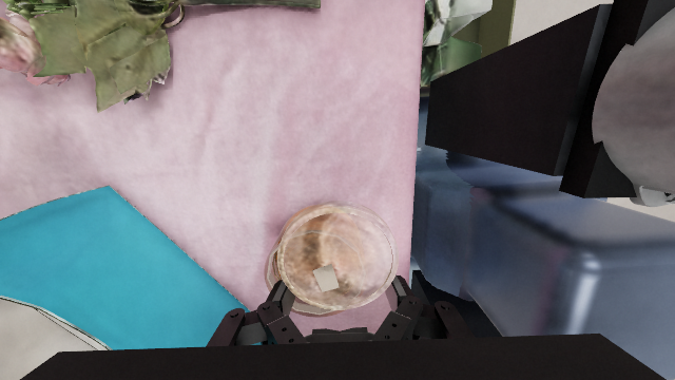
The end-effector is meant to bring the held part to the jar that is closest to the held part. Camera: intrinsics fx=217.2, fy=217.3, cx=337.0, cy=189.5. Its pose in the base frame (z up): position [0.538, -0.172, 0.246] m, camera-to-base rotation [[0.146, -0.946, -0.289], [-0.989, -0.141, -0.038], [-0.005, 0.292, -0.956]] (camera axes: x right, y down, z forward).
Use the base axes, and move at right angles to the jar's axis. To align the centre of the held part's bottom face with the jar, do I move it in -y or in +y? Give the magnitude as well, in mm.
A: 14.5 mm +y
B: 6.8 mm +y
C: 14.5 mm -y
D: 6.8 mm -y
A
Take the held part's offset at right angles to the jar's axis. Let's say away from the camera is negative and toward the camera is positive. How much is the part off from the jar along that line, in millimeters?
+23.5 mm
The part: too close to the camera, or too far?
Too close
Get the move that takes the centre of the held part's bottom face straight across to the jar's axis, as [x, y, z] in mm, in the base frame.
[-24.5, 14.5, 0.0]
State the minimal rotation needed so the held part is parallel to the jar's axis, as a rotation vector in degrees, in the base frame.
[-1, 1, 0]
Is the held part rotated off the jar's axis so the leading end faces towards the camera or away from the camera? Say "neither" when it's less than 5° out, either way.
neither
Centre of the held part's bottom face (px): (338, 254)
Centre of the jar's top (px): (316, 275)
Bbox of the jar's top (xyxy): [267, 231, 365, 314]
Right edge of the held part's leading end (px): (394, 258)
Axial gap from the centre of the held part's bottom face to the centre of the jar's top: 3.3 mm
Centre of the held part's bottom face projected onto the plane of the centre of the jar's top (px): (338, 251)
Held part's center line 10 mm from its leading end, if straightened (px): (338, 262)
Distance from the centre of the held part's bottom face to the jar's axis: 28.4 mm
